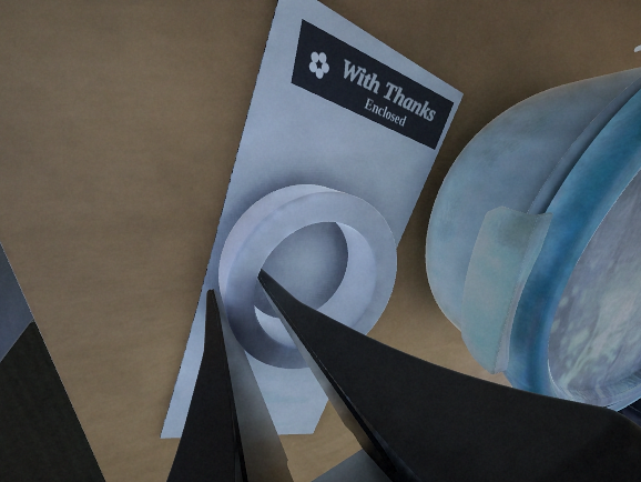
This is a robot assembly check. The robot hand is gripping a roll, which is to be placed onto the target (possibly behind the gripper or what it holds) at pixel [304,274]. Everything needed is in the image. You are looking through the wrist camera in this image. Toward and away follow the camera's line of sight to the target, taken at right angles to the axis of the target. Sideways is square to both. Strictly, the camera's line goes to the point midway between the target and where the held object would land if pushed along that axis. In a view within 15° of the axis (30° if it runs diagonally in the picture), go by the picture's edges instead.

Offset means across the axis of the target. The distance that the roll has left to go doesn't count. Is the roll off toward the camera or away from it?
toward

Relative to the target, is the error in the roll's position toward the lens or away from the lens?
Toward the lens
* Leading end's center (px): [298, 267]
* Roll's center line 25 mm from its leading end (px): [319, 289]
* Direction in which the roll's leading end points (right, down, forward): [-0.34, -0.36, 0.87]
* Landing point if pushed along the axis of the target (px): [292, 260]
